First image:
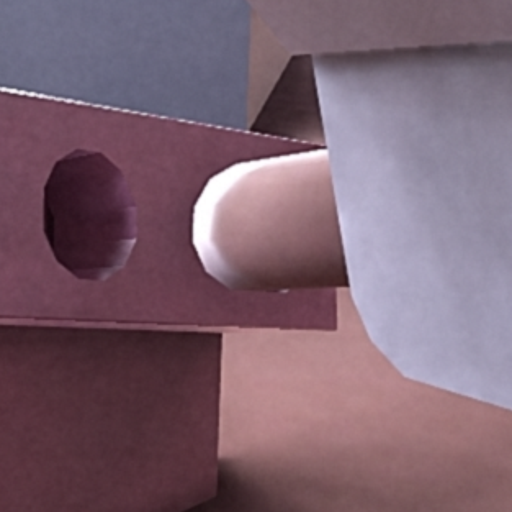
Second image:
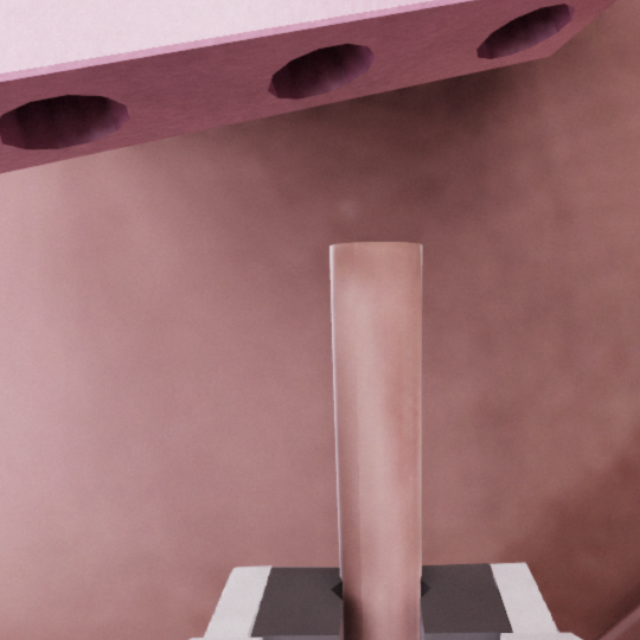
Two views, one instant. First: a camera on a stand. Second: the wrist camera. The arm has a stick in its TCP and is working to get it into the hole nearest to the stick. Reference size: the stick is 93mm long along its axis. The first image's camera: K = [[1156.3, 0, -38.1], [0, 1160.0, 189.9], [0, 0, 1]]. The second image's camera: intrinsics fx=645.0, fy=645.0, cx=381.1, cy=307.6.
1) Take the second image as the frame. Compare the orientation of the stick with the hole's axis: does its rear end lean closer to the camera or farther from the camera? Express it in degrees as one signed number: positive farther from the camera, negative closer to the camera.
0
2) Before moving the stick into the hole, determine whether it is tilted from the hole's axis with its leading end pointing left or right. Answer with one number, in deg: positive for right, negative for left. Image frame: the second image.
17
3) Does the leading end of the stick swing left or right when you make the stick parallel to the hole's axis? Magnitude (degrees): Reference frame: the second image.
left, 17 degrees
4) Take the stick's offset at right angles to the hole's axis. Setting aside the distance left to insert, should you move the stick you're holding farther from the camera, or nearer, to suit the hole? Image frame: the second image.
Nearer
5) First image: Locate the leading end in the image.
(247, 227)
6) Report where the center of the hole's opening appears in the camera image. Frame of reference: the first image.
(90, 214)
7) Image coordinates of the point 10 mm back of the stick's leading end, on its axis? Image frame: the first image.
(309, 227)
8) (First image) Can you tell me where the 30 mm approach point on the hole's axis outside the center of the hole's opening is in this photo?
(310, 183)
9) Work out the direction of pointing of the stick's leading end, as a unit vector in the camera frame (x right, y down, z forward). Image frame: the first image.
[-0.30, 0.03, 0.95]
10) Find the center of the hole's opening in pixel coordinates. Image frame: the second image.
(321, 73)
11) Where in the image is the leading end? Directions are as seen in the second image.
(376, 245)
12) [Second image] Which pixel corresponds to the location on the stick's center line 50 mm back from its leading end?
(380, 633)
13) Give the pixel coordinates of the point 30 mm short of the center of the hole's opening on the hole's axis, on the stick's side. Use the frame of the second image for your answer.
(397, 307)
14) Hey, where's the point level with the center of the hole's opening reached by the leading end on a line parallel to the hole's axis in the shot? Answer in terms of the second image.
(323, 82)
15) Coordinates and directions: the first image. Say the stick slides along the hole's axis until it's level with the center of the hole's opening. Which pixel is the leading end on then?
(97, 244)
